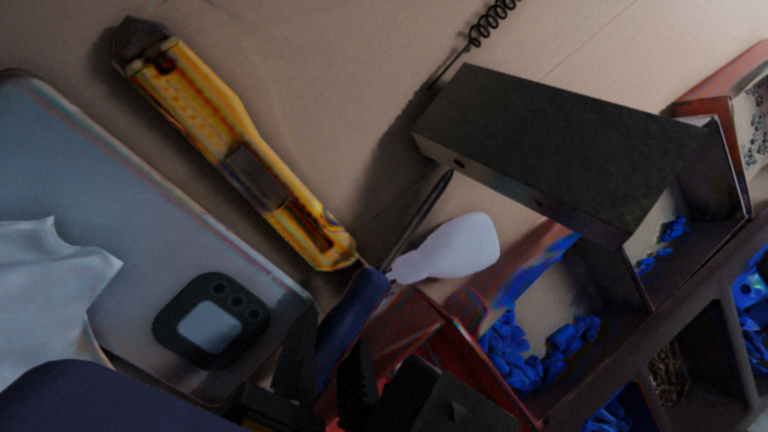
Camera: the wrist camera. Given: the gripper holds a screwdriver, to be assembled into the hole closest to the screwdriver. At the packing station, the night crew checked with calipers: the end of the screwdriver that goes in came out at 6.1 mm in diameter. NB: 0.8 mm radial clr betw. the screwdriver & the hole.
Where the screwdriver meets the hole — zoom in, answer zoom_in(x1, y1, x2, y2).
zoom_in(430, 120, 530, 220)
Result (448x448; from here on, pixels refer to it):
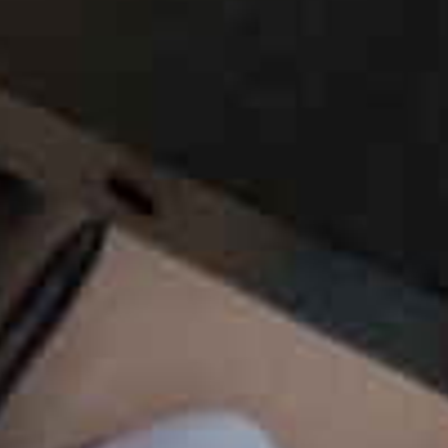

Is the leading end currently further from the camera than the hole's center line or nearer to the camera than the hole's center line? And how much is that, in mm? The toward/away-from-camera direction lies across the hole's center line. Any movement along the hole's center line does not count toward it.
3.1 mm further

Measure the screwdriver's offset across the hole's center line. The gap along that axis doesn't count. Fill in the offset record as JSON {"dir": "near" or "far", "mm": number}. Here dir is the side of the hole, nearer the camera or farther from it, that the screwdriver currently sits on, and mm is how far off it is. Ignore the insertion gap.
{"dir": "far", "mm": 3.1}

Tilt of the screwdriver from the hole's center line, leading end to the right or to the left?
left

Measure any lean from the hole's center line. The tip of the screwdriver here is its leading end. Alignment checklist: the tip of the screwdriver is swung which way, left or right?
left

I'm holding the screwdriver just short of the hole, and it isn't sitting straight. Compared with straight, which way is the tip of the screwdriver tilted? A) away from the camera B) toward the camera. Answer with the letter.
A

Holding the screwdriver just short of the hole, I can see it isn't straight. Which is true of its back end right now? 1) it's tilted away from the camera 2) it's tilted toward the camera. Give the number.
2
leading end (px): (106, 212)
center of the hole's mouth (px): (131, 196)
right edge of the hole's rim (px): (157, 215)
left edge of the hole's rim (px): (105, 177)
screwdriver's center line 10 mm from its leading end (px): (61, 277)
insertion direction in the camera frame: [0.62, -0.79, 0.06]
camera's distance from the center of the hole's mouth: 16.6 cm
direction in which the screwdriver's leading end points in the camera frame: [0.58, -0.79, 0.19]
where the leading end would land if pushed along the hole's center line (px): (118, 197)
